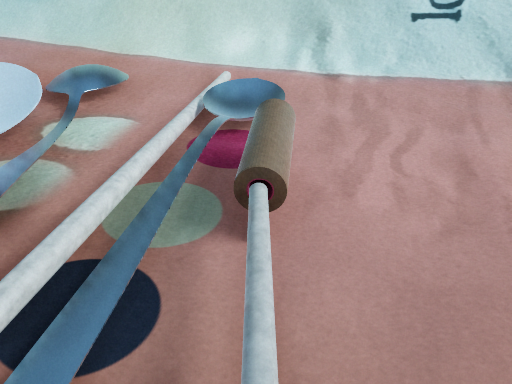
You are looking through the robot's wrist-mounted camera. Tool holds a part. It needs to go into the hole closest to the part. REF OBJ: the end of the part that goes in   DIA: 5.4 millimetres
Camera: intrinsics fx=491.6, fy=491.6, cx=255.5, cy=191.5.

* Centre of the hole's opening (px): (260, 190)
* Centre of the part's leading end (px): (258, 188)
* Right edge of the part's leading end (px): (267, 189)
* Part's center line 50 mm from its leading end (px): (259, 352)
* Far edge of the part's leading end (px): (256, 195)
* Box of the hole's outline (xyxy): [247, 179, 272, 201]
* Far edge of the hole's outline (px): (257, 201)
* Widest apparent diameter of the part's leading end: 18 px
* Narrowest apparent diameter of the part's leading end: 15 px
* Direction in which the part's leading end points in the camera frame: [0.00, -0.55, 0.83]
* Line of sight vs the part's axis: 33 degrees
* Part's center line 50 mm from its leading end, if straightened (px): (225, 341)
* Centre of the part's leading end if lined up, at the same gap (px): (259, 195)
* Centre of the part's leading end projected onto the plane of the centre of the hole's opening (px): (259, 183)

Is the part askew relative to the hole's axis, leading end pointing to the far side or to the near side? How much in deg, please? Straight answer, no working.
Near side, 2 degrees

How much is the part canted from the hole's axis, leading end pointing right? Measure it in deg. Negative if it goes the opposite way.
-7

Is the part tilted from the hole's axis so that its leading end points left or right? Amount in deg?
Left, 7 degrees

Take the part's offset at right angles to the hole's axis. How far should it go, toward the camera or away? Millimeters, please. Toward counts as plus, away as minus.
-2.0 mm
